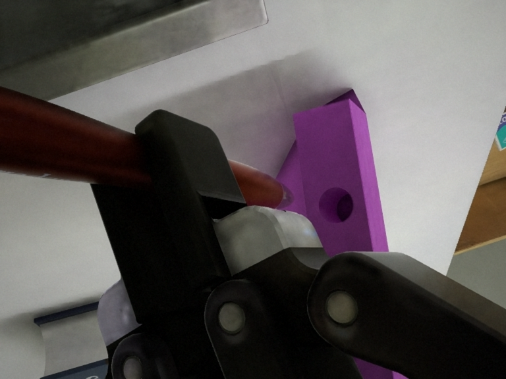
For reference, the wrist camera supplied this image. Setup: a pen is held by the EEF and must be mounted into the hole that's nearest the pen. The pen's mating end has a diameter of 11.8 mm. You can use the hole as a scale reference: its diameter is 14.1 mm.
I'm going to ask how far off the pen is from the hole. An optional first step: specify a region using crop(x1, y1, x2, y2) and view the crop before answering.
crop(200, 70, 400, 270)
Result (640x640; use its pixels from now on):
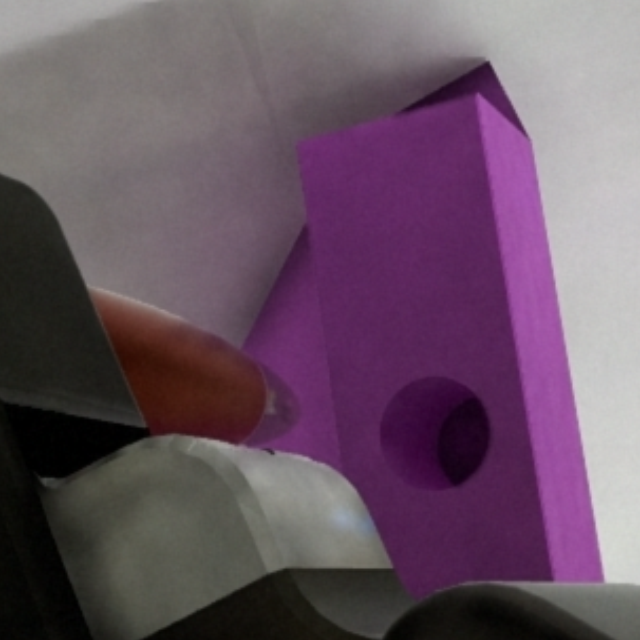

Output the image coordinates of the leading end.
(286, 413)

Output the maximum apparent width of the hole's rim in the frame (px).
114

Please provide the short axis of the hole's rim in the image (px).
109

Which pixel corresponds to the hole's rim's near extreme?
(488, 446)

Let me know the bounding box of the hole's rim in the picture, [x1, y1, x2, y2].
[379, 376, 489, 490]

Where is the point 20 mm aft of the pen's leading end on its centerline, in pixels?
(201, 392)

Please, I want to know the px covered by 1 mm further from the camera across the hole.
7.9

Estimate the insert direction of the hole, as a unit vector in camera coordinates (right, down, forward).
[0.46, 0.10, 0.88]

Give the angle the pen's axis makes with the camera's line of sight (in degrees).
25

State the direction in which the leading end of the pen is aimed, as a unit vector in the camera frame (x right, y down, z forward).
[0.47, 0.12, 0.88]

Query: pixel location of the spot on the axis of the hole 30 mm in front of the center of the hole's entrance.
(345, 411)

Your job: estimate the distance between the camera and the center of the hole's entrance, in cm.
19.8 cm

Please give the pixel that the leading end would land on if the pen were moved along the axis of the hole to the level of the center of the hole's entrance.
(388, 435)

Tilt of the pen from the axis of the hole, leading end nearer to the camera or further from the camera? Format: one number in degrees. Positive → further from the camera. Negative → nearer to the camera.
-1

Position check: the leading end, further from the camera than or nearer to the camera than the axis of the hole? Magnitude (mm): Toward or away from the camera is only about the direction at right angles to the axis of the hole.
5.6 mm further

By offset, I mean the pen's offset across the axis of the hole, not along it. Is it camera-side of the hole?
No.
